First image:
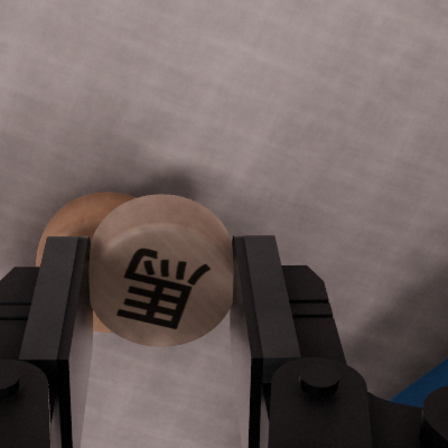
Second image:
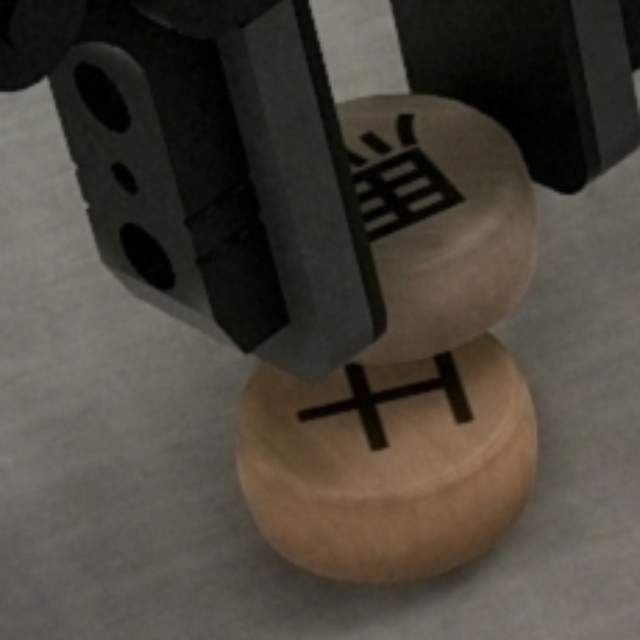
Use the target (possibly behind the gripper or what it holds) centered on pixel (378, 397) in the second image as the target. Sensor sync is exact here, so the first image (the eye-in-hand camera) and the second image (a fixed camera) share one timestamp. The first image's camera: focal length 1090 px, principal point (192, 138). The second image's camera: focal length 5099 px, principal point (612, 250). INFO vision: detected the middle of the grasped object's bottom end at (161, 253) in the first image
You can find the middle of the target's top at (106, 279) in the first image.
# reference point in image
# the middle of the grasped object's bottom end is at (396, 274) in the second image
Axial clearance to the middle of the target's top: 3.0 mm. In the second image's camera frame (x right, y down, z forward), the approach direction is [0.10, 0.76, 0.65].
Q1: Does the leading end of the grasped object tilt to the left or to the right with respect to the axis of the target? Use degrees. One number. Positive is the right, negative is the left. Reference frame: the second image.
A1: 1
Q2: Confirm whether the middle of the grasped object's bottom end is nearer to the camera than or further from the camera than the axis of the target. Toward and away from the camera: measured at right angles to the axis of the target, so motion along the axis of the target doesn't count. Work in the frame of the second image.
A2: further
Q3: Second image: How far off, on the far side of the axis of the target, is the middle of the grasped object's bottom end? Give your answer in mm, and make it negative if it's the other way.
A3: 11.8
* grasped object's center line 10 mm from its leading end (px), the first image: (161, 287)
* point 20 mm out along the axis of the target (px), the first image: (100, 352)
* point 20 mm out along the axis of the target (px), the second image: (347, 214)
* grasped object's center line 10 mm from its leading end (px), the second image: (379, 183)
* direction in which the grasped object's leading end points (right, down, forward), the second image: [0.11, 0.76, 0.64]
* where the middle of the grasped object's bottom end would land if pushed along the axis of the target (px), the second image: (400, 300)
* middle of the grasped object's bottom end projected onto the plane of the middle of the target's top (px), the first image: (161, 244)
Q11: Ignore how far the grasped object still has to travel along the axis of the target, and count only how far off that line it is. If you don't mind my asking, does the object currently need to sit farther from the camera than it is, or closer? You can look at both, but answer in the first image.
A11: farther
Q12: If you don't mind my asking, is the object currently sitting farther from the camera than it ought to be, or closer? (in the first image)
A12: closer
